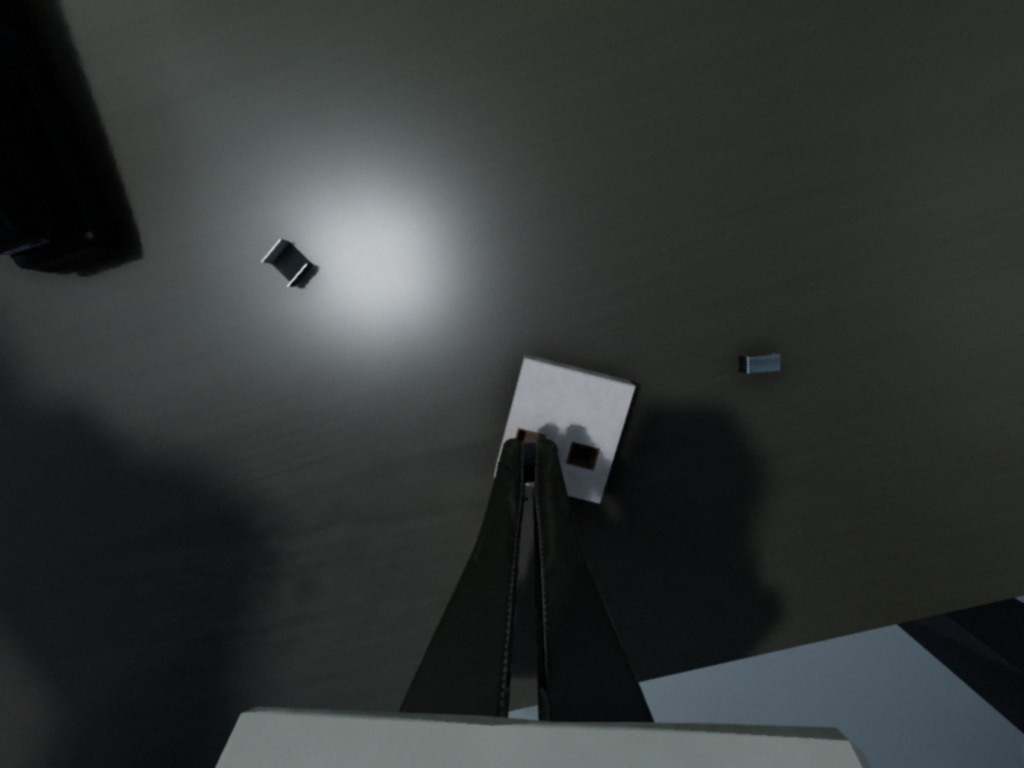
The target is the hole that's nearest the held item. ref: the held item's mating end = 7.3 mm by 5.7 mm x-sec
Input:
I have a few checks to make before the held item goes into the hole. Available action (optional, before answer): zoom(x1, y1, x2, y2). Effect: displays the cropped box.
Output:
zoom(470, 400, 580, 510)
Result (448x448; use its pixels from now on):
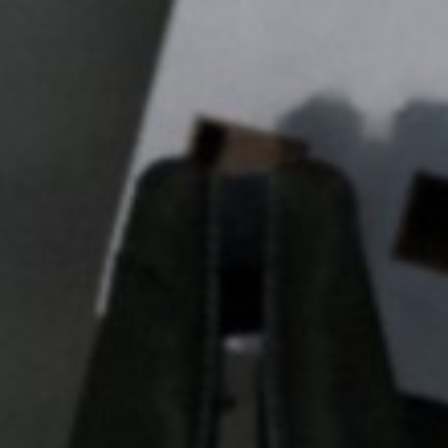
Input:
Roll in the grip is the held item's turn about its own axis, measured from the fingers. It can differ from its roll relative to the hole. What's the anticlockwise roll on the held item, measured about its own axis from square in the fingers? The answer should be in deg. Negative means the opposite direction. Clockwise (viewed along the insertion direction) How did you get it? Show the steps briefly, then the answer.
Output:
Across its leading end, its midline runs from [194, 210] to [291, 196]
Square in the fingers, that would run from [193, 201] to [292, 204]
So it's rolled about 12° anticlockwise
Final answer: +12
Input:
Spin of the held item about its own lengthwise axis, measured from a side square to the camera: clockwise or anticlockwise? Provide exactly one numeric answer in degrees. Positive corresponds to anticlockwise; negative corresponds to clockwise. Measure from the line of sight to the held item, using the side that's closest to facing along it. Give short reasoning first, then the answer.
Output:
Across its leading end, its midline runs from [194, 210] to [291, 196]
Square to the camera, that would run from [193, 201] to [292, 204]
So it's rolled about 11° anticlockwise
Final answer: +11
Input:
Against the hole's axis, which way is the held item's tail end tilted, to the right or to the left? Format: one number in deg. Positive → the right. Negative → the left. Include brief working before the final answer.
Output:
Leading end at [242, 203]
10 mm back along its center line: [241, 282]
If it were straight, that would be at [243, 248]
The difference has a component of 2.0 px to the left
At about 14.59 px/mm, that's 2.0 / 14.59 = 0.1 mm
Its tail end leans asin(0.1 / 10) = 1° that way, so its leading end points to the right
Final answer: -1
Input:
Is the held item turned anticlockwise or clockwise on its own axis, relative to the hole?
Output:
anticlockwise
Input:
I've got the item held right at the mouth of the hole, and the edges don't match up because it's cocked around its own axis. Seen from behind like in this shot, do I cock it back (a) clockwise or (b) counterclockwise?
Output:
a
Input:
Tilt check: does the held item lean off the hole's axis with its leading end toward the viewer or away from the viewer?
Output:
toward
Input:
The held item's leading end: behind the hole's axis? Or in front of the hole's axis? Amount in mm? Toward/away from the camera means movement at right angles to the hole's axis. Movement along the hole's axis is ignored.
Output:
in front, 3.3 mm
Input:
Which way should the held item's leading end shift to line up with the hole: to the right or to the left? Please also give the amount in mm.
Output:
left, 0.1 mm
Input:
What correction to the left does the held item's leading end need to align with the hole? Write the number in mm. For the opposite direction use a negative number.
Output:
+0.1
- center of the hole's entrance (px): [241, 173]
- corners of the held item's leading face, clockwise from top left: [187, 179], [285, 164], [297, 226], [201, 240]
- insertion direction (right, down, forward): [0.04, -0.17, 0.98]
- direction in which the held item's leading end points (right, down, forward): [0.04, -0.42, 0.91]
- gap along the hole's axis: 17.9 mm
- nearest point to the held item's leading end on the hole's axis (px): [241, 245]
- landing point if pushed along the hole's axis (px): [242, 135]
